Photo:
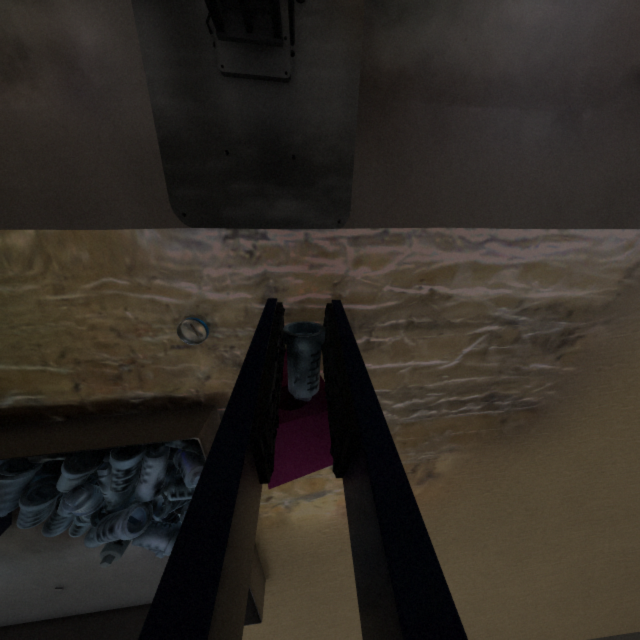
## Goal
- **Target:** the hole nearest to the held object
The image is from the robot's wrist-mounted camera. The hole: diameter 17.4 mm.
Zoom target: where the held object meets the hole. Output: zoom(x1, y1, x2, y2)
zoom(200, 290, 350, 440)
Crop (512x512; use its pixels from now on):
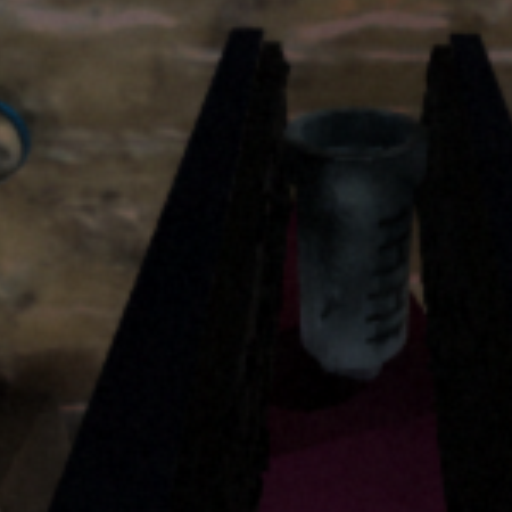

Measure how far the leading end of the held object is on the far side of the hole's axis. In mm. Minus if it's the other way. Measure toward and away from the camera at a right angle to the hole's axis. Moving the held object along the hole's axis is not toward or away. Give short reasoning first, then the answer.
Leading end at [354, 362], hole at [312, 363]
Gap along the axis ≈ 1.5 mm
Pushed straight in, it lands at [354, 371]
Its miss has a component of 11.3 px closer to the camera
Scale that way ≈ 5.08 px/mm
Offset = 11.3 / 5.08 = 2.2 mm
=> -2.2

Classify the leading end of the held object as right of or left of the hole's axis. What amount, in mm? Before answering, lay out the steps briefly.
Leading end at [354, 362], hole at [312, 363]
Gap along the axis ≈ 1.5 mm
Pushed straight in, it lands at [354, 371]
Its miss has a component of 41.7 px right
Scale that way ≈ 7.45 px/mm
Offset = 41.7 / 7.45 = 5.6 mm
=> 5.6 mm right
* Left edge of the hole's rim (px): [246, 367]
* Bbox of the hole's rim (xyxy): [246, 323, 376, 411]
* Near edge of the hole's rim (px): [311, 411]
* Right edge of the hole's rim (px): [376, 359]
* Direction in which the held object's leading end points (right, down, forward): [-0.03, 0.94, 0.33]
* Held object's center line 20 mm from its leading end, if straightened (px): [353, 230]
